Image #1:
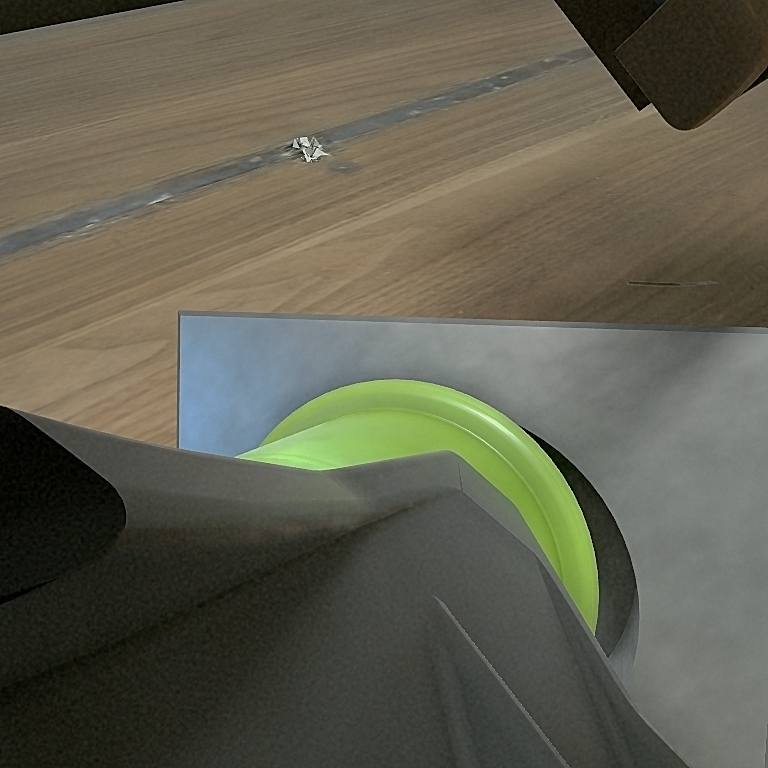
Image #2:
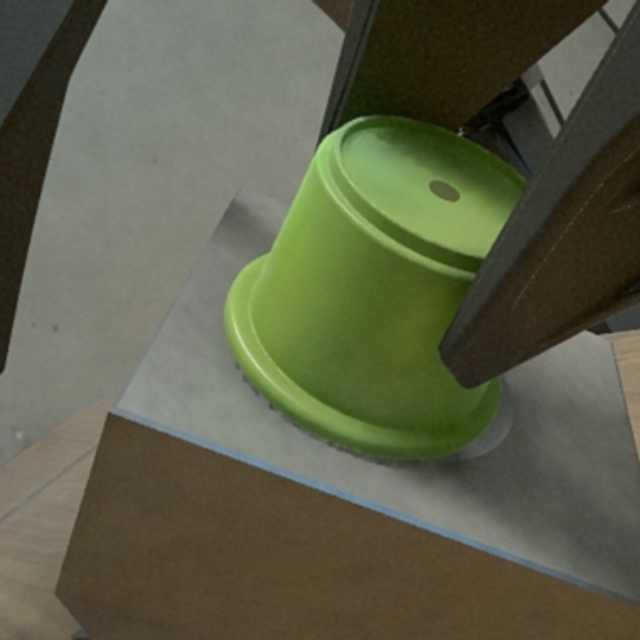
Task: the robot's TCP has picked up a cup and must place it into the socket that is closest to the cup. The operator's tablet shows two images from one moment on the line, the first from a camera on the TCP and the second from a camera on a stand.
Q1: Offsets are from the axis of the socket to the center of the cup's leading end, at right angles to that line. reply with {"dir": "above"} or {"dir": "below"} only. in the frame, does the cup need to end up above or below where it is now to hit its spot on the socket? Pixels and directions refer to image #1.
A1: {"dir": "below"}
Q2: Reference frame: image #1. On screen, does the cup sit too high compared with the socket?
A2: Yes
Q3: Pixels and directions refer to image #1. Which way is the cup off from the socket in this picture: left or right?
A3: left
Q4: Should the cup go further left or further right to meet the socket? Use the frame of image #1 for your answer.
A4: right
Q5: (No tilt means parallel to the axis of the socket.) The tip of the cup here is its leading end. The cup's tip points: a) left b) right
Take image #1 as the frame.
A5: b
